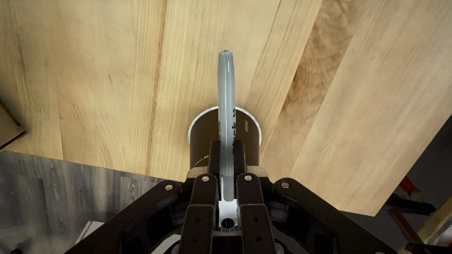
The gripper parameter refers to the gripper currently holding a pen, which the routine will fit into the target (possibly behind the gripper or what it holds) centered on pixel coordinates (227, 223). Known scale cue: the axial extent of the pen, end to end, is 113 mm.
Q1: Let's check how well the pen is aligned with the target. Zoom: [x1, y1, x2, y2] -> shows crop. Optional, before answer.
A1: [170, 144, 280, 254]
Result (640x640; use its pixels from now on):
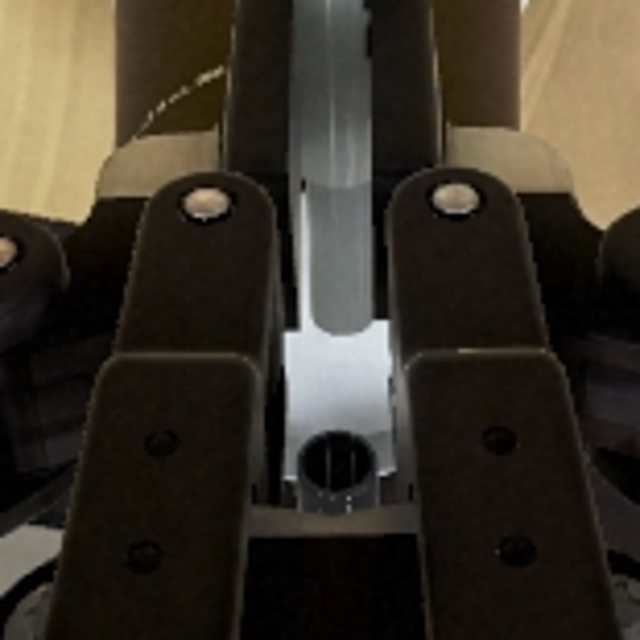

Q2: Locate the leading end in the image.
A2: (343, 311)

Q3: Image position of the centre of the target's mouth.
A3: (336, 462)

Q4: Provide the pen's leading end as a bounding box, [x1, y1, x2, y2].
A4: [310, 287, 376, 335]

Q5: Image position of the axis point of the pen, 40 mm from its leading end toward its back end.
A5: (337, 71)

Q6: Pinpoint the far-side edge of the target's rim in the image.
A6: (335, 433)

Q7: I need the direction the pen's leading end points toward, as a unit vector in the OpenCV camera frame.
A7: [0.02, 0.87, 0.49]

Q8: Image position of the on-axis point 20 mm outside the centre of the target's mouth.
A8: (332, 367)

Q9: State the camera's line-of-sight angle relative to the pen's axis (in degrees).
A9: 45°

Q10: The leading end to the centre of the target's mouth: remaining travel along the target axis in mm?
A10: 35.2 mm

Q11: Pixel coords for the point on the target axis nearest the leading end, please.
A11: (329, 288)

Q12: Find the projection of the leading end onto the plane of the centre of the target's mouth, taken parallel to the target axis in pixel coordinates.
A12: (349, 485)

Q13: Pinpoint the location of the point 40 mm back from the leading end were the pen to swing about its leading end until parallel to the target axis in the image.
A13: (334, 71)

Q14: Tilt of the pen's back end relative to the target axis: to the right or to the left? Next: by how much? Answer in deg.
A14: Right, 1°

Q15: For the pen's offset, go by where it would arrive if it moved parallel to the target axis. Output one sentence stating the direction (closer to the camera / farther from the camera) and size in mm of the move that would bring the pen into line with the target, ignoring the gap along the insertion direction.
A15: Move it 4.3 mm farther from the camera.

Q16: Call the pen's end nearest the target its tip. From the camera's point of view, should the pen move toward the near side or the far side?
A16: Toward the far side.
